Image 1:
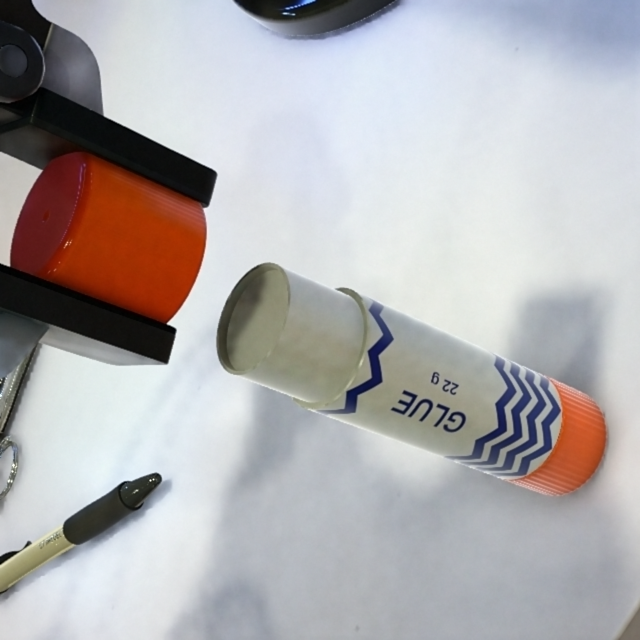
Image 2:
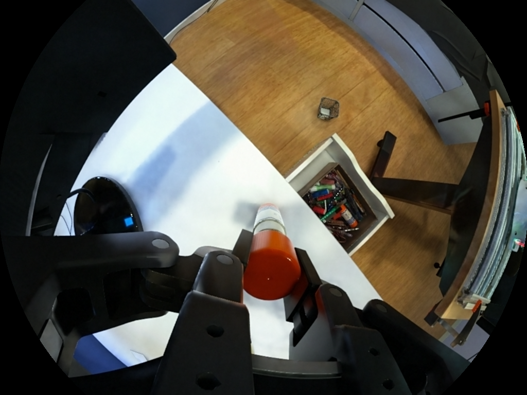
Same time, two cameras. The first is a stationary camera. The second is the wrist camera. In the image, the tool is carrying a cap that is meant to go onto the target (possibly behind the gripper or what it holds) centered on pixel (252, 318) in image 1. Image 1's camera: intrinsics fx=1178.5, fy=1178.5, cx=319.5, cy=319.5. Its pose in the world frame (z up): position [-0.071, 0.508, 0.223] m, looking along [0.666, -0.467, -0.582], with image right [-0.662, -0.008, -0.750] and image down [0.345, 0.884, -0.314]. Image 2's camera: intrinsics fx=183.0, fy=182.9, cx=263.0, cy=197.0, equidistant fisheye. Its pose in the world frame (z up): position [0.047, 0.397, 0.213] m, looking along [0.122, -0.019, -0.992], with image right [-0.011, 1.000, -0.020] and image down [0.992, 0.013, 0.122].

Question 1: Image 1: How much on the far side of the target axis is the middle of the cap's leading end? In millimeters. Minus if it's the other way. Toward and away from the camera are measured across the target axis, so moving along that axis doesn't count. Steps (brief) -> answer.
Image 1: leading end at (164, 265), target at (252, 318)
Image 2: leading end at (269, 253), target at (269, 244)
Let g be the gap along the axis, d the offset away from image 1's camera, and s the offset downward in image 1
s ≈ -3.0 mm
In image 1 it looks 18.5 mm out along the axis: 0.84 g + 0.54 d = 18.5
In image 2 it looks -0.4 mm across the axis (right is positive): -0.6 d + 0.8 s = -0.4
Solving: g = 24.2 mm, d = -3.3 mm
=> -3.3
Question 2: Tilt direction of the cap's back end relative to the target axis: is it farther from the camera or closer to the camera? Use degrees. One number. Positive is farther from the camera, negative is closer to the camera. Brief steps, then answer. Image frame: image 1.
If it were straight, the cap would be seen about 62° from end-on
It's seen about 63° from end-on
Its back end leans 63 - 62 = 1° farther from the camera, so its leading end points closer to the camera
=> 1
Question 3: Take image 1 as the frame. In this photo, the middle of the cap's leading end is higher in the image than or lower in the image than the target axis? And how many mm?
3.0 mm higher
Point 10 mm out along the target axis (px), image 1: (211, 301)
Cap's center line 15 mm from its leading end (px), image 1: (93, 236)
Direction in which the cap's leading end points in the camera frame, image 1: [0.75, 0.32, 0.58]
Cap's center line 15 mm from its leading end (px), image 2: (269, 267)
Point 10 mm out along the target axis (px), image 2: (269, 250)
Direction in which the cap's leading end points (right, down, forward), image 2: [0.02, -0.13, 0.99]
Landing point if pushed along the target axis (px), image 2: (268, 238)
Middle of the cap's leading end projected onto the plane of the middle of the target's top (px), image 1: (266, 307)
